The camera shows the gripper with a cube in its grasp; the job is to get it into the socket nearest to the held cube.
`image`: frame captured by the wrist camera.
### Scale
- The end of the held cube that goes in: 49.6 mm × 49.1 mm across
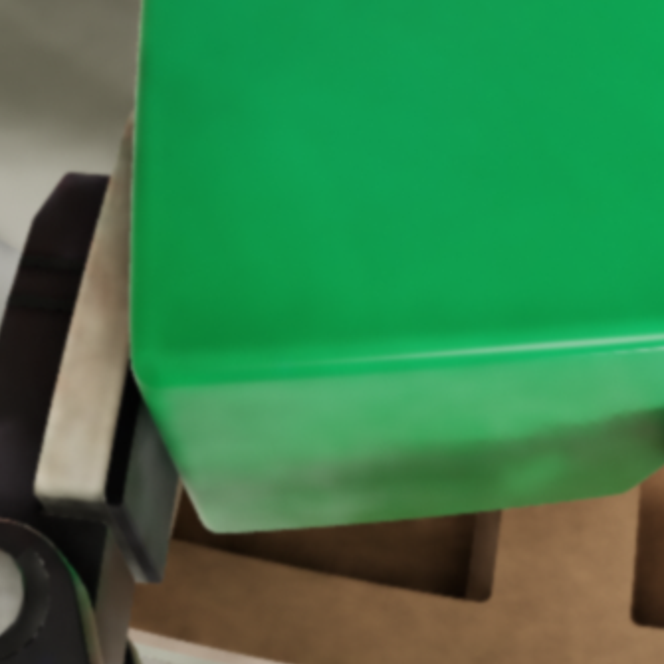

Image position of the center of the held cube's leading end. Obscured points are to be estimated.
(397, 316)
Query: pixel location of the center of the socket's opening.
(354, 414)
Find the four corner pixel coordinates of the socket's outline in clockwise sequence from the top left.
(236, 241), (526, 307), (489, 604), (156, 535)
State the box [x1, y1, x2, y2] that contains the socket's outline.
[156, 241, 526, 604]
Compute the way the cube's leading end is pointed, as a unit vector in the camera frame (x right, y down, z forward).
[-0.12, 0.44, 0.89]
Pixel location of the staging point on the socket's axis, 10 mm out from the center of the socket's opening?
(363, 392)
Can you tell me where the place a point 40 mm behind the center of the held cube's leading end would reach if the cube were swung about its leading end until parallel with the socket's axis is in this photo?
(480, 109)
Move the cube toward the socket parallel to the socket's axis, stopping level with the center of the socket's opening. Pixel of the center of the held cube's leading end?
(358, 416)
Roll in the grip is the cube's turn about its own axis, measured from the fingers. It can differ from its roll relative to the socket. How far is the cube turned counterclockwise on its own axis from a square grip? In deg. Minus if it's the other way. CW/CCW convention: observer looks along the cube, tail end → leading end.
10
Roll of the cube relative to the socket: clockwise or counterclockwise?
Counterclockwise
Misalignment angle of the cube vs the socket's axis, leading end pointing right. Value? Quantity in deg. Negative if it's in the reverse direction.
3
